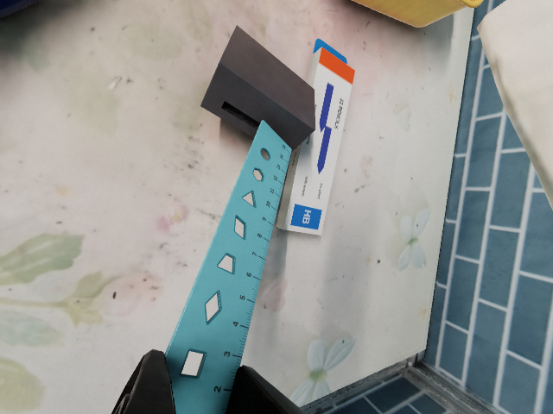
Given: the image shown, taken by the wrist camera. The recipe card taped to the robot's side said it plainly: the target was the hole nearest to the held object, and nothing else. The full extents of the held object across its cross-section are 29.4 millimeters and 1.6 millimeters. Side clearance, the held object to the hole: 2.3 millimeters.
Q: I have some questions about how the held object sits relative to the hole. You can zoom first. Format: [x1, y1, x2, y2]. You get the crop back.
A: [200, 0, 470, 270]
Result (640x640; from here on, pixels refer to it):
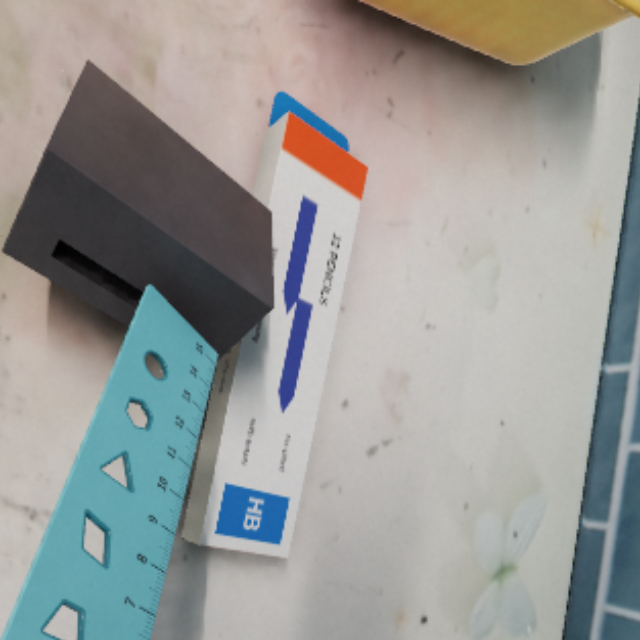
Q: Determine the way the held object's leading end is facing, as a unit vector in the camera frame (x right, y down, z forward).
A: [0.19, -0.80, 0.57]
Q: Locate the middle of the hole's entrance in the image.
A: (108, 280)
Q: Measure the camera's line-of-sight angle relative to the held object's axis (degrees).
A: 37
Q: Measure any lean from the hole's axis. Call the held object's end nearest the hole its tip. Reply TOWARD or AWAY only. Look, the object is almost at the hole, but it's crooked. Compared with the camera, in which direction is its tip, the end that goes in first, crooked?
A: AWAY
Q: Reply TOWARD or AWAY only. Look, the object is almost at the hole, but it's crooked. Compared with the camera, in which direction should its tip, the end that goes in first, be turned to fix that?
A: TOWARD
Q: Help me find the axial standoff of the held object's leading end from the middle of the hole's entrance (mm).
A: 11
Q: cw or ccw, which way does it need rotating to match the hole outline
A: ccw
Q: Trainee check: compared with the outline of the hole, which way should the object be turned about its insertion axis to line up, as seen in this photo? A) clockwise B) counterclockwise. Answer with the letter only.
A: B
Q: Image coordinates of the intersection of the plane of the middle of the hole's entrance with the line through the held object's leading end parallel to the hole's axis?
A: (187, 297)
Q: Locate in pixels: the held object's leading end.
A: (184, 321)
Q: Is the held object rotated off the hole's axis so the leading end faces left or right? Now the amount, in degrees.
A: 7 degrees right
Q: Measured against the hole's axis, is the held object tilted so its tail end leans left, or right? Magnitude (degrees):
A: 7 degrees left
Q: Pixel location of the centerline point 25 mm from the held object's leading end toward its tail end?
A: (165, 379)
